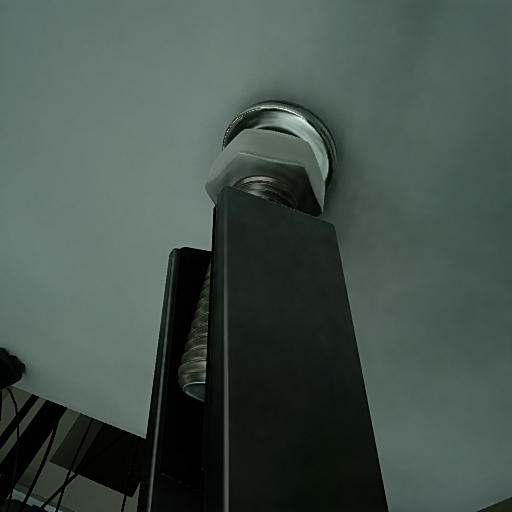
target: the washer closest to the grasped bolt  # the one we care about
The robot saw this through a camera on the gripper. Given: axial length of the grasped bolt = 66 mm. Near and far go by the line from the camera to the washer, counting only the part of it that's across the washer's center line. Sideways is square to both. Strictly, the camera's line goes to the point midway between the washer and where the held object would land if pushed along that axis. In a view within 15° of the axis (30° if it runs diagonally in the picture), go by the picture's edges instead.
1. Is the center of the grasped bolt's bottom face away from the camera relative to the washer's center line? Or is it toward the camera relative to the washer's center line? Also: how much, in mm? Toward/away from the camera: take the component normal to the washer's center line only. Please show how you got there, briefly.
Leading end at [269, 172], washer at [275, 163]
Gap along the axis ≈ 8.8 mm
Pushed straight on, it lands at [278, 157]
Its miss has a component of 6.5 px toward the camera
Scale that way ≈ 2.69 px/mm
Offset = 6.5 / 2.69 = 2.4 mm
So: 2.4 mm toward

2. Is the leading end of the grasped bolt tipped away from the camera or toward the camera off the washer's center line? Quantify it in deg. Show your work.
Leading end at [269, 172]
10 mm back along its center line: [264, 196]
If it were straight, that would be at [259, 192]
The difference has a component of 1.8 px away from the camera
At about 2.76 px/mm, that's 1.8 / 2.76 = 0.7 mm
Its back end leans asin(0.7 / 10) = 4° that way, so its leading end points toward the camera
So: 4° toward

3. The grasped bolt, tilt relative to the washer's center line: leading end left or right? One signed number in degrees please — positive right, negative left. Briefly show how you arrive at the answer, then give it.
Leading end at [269, 172]
10 mm back along its center line: [264, 196]
If it were straight, that would be at [259, 192]
The difference has a component of 6.9 px right
At about 3.59 px/mm, that's 6.9 / 3.59 = 1.9 mm
Its back end leans asin(1.9 / 10) = 11° that way, so its leading end points left
So: -11
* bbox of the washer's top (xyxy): [221, 106, 333, 209]
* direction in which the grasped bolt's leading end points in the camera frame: [0.17, -0.79, 0.58]
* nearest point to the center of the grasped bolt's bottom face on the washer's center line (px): [266, 178]
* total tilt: 12°
